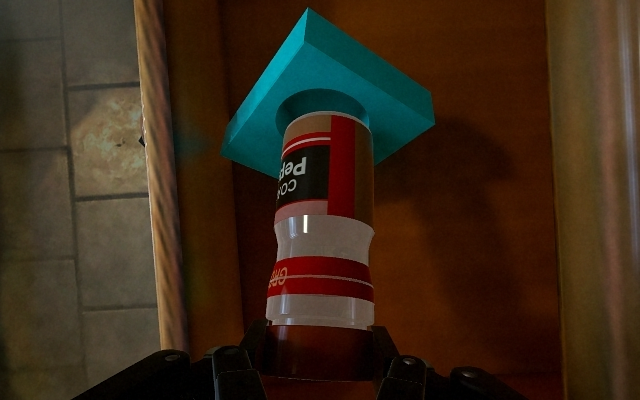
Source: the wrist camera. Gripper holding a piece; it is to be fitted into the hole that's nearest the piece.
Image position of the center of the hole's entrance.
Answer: (322, 125)

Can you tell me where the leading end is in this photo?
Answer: (328, 136)

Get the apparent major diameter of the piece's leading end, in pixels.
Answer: 85

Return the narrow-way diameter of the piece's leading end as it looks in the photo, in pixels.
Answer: 49

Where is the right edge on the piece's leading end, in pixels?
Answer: (370, 138)

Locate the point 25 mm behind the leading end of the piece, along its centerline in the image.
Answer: (326, 172)

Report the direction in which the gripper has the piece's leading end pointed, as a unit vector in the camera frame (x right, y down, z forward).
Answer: [0.05, -0.91, 0.41]

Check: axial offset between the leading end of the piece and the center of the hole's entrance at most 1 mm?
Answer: No

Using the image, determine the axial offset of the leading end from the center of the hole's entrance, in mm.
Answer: 8.2

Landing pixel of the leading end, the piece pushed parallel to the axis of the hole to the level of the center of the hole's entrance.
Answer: (329, 125)

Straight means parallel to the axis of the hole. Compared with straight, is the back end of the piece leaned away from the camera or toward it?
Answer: Away from the camera

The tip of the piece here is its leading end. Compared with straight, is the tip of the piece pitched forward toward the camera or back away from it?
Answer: The tip is pitched forward toward the camera.

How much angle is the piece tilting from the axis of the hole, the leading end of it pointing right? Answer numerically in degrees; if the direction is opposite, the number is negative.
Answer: -0.6

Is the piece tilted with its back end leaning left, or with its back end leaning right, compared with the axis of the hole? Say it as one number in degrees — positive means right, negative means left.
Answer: 0.6
